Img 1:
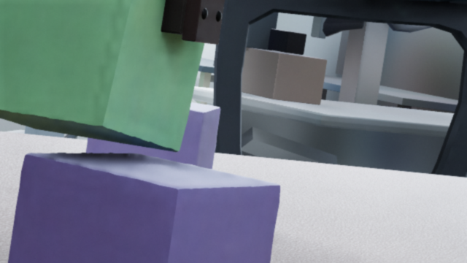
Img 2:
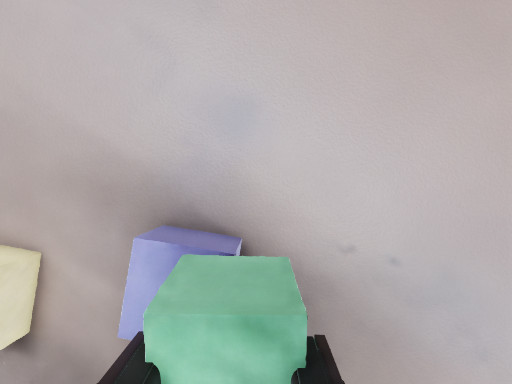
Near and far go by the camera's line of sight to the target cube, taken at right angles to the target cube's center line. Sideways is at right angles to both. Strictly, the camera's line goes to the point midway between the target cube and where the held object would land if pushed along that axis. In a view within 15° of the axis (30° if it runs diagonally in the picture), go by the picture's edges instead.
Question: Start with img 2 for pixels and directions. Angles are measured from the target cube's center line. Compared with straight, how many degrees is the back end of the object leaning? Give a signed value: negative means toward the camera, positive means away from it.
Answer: +7°
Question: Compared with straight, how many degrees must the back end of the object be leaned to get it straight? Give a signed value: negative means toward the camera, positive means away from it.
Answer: -7°
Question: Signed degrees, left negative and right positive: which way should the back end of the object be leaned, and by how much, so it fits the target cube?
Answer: -5°
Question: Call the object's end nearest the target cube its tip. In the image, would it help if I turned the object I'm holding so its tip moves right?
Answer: Yes
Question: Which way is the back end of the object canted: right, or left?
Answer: It's canted right.
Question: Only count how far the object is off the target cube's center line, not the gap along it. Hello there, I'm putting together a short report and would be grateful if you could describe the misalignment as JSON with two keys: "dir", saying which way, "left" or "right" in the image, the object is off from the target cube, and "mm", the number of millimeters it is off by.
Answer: {"dir": "right", "mm": 32.2}
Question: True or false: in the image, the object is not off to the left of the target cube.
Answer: True
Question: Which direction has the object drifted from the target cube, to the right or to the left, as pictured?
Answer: It has drifted to the right.
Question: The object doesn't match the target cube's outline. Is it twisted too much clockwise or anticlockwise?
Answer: anticlockwise
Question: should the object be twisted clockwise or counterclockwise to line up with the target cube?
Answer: clockwise
